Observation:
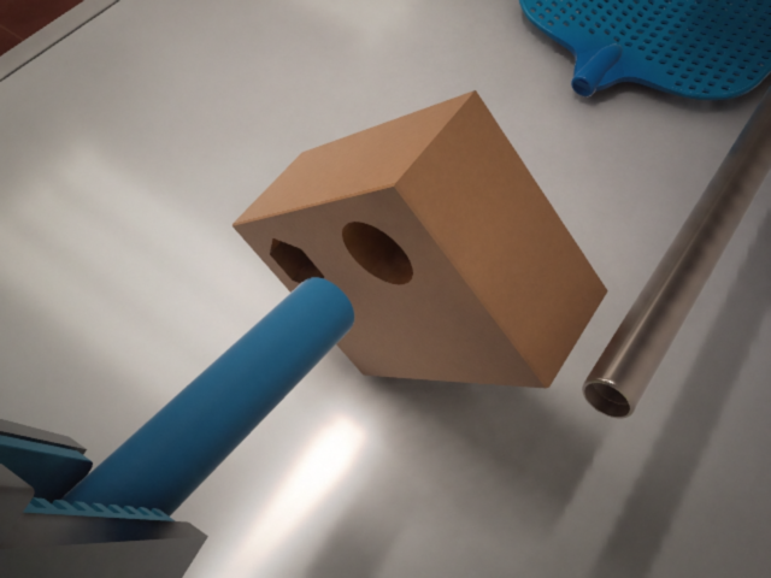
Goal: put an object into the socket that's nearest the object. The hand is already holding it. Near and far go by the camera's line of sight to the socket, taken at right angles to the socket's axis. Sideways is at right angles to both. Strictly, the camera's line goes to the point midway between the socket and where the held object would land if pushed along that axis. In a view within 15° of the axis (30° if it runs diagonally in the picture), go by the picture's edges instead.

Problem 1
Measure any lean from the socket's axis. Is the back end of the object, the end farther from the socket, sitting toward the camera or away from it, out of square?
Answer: Toward the camera
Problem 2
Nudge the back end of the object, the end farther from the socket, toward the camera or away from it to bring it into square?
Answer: Away from it
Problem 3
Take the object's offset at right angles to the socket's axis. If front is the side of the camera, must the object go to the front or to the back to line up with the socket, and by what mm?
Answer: To the back, 4 mm.
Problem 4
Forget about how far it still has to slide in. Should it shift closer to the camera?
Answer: No
